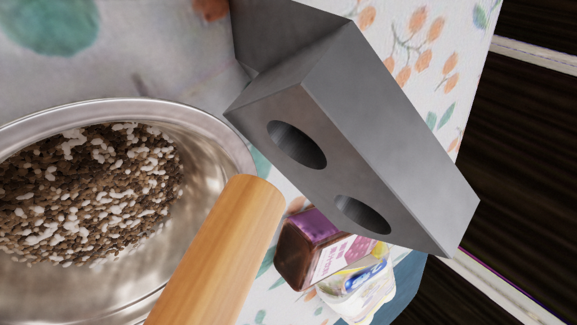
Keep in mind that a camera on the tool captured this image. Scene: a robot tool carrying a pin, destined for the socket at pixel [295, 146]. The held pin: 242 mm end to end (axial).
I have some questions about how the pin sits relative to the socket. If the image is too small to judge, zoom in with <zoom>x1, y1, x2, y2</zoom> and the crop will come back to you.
<zoom>100, 15, 410, 325</zoom>
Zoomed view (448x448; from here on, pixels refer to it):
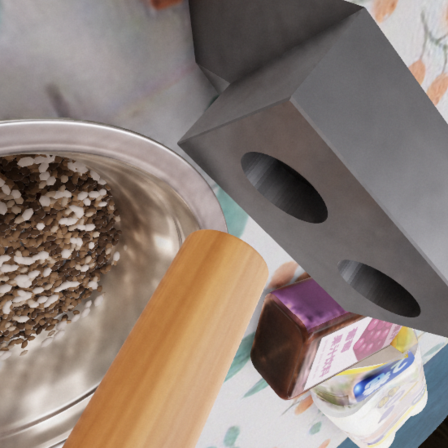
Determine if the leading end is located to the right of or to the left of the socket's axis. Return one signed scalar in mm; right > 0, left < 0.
-0.7
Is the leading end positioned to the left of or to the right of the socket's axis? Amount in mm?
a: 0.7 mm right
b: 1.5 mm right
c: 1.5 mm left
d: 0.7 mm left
d
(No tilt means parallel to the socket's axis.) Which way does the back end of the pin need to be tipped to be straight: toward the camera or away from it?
The back end needs to be tipped away from the camera.
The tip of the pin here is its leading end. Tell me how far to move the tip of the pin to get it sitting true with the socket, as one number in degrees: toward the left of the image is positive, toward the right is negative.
-9°
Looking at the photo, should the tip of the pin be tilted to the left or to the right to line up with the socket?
To the right.
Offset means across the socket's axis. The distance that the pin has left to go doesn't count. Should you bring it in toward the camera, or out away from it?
In toward the camera
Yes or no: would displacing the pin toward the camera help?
Yes
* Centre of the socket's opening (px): (283, 189)
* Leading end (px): (227, 257)
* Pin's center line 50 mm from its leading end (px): (141, 426)
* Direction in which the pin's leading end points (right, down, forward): [0.34, -0.72, 0.61]
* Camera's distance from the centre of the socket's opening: 13.1 cm
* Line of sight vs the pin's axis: 60°
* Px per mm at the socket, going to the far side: 1.4
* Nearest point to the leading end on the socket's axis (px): (239, 246)
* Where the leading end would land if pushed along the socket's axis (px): (266, 206)
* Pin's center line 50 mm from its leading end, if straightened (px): (111, 409)
